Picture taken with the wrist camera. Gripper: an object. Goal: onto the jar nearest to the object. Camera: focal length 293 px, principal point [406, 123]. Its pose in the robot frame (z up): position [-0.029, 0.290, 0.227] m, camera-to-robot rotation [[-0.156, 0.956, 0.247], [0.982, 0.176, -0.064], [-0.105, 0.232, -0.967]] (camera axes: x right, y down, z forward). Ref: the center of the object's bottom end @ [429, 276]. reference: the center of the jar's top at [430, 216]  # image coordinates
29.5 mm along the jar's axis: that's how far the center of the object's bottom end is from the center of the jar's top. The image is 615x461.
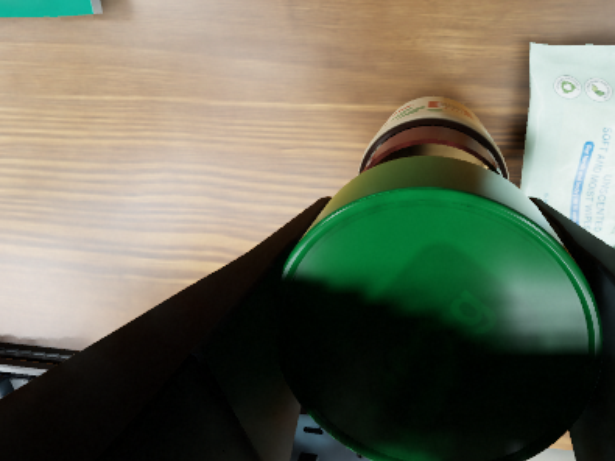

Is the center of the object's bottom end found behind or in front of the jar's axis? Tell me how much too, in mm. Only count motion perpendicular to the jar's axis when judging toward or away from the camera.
0 mm

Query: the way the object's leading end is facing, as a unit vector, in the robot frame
[0.07, 0.00, -1.00]

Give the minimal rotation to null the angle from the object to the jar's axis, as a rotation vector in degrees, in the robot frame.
[0, 4, 0]

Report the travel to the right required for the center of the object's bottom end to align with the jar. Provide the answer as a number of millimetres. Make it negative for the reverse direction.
-1

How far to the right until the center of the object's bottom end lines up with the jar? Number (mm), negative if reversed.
-1

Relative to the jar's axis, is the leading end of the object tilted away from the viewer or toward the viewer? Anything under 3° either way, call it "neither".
Away

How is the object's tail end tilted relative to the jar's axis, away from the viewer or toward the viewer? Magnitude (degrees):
4.2° toward

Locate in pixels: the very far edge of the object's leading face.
[425, 382]

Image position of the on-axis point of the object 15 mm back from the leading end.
[428, 323]

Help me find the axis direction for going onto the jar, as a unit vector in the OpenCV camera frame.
[0.10, -0.23, 0.97]

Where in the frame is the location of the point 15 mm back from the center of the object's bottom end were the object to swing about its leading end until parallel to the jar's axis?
[427, 327]

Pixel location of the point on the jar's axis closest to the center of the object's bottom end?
[427, 275]

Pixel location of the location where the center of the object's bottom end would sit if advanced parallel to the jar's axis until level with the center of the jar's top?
[432, 217]
